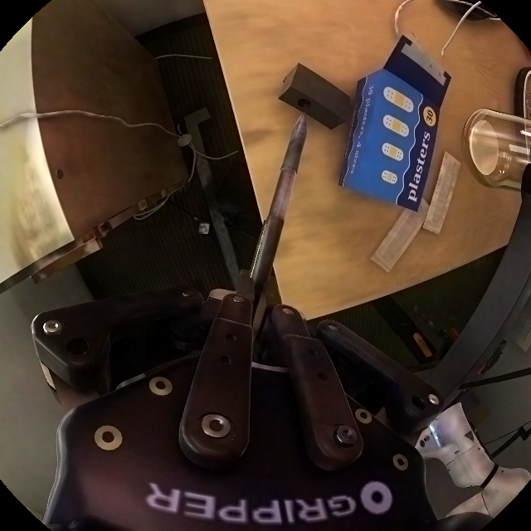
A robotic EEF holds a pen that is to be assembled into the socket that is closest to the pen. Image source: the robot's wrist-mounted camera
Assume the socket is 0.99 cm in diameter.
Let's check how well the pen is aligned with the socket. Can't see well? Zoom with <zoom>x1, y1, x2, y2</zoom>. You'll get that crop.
<zoom>250, 70, 350, 170</zoom>
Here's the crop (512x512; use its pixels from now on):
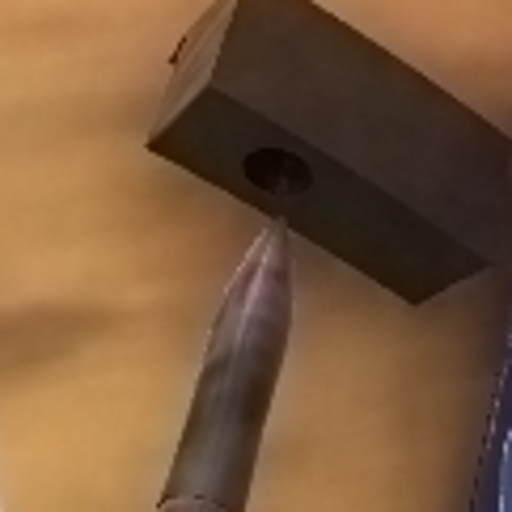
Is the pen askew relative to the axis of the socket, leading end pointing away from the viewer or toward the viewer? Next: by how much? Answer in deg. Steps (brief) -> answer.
If it were straight, the pen would be seen about 49° from end-on
It's seen about 46° from end-on
Its rear end leans 49 - 46 = 3° toward the viewer, so its leading end points away from the viewer
Answer: 3 degrees away
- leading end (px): (281, 219)
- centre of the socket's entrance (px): (278, 172)
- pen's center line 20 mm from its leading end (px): (252, 323)
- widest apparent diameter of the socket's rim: 73 px
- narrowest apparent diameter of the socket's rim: 45 px
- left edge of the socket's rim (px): (242, 162)
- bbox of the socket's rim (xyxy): [242, 148, 313, 195]
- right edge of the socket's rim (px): (313, 181)
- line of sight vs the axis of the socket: 47 degrees
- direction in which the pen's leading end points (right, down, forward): [0.26, -0.96, 0.10]
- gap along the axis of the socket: 8.7 mm
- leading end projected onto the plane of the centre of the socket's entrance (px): (293, 176)
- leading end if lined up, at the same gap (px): (266, 214)
